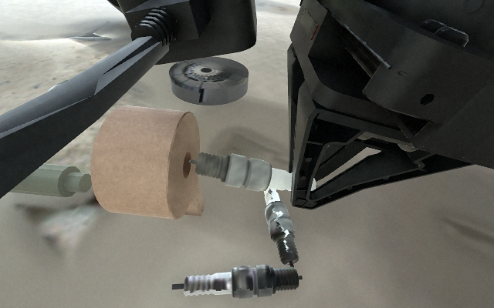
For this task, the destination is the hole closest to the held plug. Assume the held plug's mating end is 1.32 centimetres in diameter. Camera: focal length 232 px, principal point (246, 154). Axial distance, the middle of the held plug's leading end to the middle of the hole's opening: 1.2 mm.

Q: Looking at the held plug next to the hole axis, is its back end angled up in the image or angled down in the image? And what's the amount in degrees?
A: down, 6.0°
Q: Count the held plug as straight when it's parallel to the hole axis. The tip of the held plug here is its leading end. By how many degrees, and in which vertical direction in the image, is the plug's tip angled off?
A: 6.0° up
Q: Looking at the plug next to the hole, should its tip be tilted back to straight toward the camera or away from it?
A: Its tip should be tilted back away from the camera.
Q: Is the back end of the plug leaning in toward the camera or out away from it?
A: away
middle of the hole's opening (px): (187, 164)
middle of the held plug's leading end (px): (189, 161)
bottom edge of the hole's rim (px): (185, 178)
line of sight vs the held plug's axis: 87.1°
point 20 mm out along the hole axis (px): (223, 168)
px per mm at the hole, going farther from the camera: 0.5
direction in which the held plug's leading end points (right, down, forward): [-0.96, -0.21, -0.18]
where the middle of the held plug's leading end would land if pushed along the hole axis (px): (187, 160)
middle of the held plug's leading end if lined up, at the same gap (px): (189, 165)
